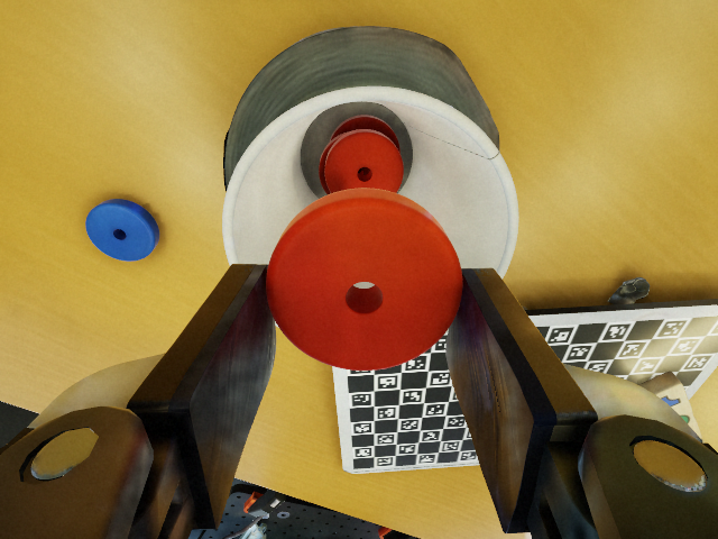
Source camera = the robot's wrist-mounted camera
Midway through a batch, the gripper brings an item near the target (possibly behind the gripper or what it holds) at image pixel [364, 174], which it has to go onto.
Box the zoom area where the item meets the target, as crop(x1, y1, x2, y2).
crop(220, 30, 630, 440)
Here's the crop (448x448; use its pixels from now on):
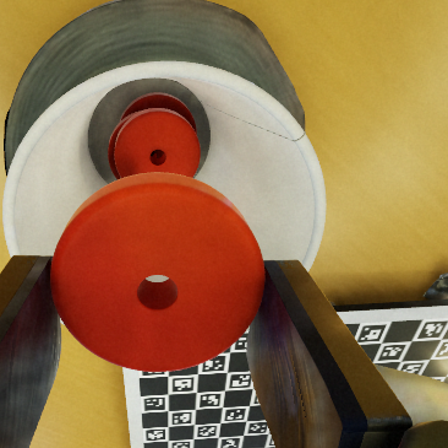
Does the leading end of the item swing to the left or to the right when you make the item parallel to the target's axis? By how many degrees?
Left, 2.3°
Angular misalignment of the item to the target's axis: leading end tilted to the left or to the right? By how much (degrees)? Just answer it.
Right, 2.3°
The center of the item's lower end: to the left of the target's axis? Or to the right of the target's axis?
Left
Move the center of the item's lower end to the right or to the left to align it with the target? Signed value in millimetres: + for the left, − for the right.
-5.2
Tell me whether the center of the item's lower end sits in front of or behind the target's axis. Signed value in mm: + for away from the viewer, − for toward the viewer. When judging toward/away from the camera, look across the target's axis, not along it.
-12.1
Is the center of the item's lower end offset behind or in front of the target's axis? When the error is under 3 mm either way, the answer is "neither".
In front
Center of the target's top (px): x=158, y=157
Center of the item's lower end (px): x=157, y=266
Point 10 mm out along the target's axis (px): x=159, y=165
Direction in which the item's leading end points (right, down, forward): [0.00, -0.45, 0.89]
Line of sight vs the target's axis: 17.6°
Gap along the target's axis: 103.8 mm
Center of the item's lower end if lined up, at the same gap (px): x=191, y=310
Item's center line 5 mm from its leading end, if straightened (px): x=158, y=280
